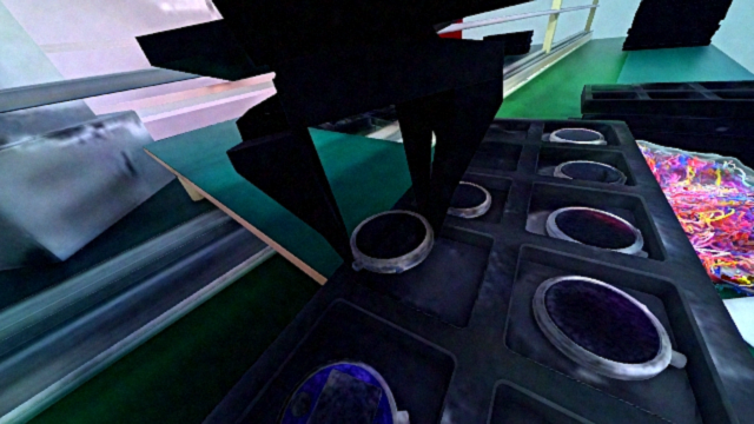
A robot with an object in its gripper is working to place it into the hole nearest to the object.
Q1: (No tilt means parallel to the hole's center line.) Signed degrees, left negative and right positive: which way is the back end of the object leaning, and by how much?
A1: -4.5°

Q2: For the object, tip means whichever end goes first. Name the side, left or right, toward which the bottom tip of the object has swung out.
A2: right

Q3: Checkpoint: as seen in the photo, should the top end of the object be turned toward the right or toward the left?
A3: right

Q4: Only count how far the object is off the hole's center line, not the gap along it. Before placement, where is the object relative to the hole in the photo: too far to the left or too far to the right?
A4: It's too far to the left.
